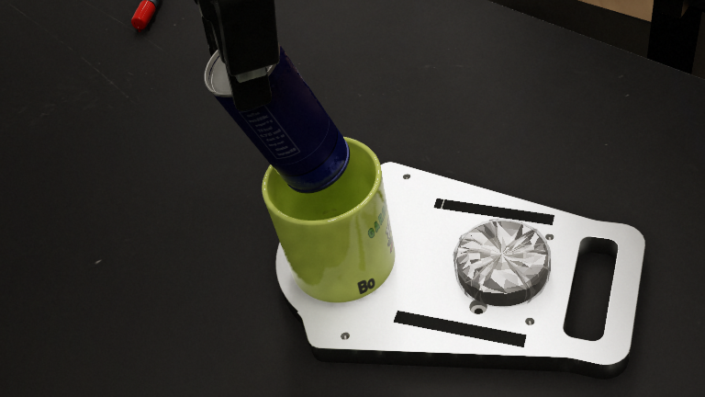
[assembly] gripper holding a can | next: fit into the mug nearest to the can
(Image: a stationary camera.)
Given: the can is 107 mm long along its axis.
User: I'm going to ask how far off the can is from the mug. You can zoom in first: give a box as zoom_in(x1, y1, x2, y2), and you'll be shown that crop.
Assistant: zoom_in(190, 40, 430, 280)
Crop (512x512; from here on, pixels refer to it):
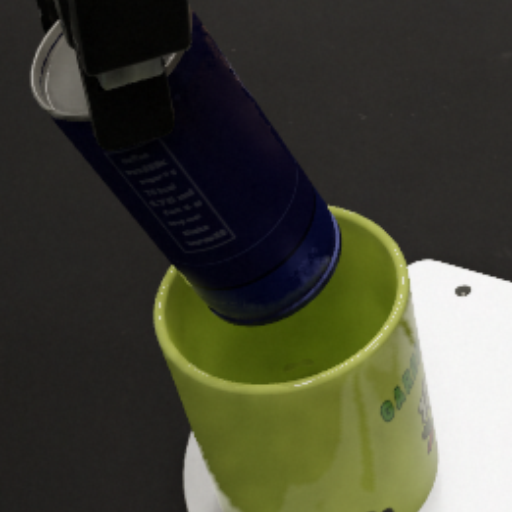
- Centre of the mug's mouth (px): (279, 291)
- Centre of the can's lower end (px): (271, 262)
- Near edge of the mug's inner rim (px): (303, 378)
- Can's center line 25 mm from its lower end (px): (237, 216)
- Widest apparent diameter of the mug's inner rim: 239 px
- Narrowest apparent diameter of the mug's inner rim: 169 px
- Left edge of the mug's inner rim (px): (163, 323)
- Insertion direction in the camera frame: [0.16, 0.66, 0.73]
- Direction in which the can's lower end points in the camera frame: [0.40, 0.54, 0.74]
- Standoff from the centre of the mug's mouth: 14.4 mm
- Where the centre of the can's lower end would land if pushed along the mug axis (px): (280, 293)
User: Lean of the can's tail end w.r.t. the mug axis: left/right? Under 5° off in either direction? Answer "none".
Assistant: Left
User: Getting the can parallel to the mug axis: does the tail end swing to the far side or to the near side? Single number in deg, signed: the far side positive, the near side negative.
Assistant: 3
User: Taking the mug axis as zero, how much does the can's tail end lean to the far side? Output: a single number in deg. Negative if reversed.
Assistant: -3
